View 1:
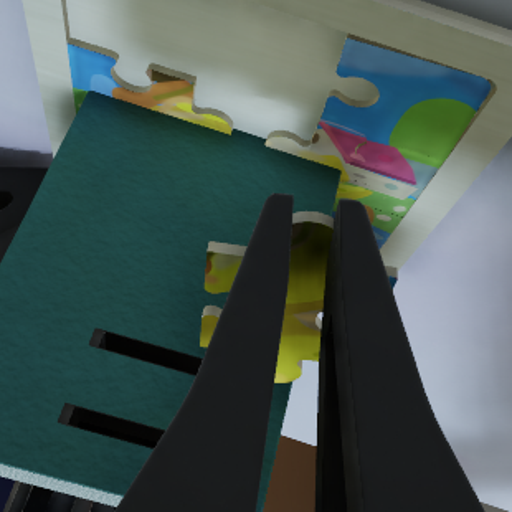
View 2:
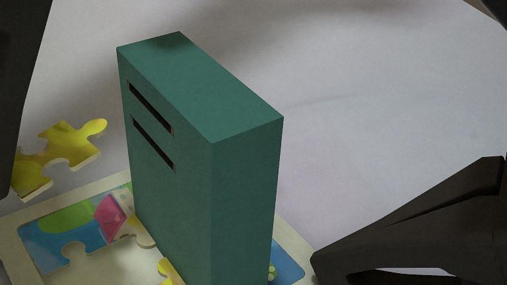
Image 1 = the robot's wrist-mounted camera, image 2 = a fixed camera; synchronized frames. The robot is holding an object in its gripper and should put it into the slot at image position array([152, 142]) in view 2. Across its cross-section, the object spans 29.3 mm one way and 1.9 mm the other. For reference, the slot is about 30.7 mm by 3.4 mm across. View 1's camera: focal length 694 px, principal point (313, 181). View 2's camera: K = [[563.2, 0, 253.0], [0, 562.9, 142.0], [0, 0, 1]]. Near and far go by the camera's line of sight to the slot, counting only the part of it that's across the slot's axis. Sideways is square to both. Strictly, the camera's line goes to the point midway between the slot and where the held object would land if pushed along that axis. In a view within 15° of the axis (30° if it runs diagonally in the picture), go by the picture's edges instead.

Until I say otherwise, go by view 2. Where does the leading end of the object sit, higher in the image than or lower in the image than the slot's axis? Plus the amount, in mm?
12.2 mm higher
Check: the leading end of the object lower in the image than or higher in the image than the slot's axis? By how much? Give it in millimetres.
12.2 mm higher
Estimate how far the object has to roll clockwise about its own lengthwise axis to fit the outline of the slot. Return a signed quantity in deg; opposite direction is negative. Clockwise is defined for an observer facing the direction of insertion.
6.9
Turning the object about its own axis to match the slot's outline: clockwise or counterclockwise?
Clockwise
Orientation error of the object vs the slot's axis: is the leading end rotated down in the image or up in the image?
Up
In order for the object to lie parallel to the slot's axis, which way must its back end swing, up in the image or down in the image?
Up
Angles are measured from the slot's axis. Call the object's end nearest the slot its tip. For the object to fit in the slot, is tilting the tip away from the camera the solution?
Yes
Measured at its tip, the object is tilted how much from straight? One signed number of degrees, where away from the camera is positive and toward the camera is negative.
-1.6°
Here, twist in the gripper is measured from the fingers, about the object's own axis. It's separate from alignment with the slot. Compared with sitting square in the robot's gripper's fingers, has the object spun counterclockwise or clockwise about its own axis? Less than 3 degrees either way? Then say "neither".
neither
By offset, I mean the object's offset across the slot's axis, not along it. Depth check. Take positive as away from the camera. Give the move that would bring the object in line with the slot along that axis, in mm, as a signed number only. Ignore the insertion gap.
-14.9
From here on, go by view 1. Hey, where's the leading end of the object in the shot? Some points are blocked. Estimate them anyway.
(274, 377)
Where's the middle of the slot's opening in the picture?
(175, 360)
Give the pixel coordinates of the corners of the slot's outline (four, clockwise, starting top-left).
(104, 331), (250, 373), (246, 389), (98, 347)
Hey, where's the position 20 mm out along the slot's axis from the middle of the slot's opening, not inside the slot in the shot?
(182, 330)
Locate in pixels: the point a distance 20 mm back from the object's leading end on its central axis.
(287, 325)
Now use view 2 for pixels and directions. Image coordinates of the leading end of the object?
(106, 121)
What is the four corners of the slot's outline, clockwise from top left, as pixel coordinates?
(132, 117), (172, 162), (173, 170), (133, 124)
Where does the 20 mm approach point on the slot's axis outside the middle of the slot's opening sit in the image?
(98, 161)
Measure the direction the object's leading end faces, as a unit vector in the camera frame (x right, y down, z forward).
[0.74, -0.52, 0.42]
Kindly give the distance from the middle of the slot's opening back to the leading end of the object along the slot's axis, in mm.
8.6
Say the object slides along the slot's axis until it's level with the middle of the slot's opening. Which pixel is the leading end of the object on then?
(128, 114)
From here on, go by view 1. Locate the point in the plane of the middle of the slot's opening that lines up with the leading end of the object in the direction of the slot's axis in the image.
(266, 388)
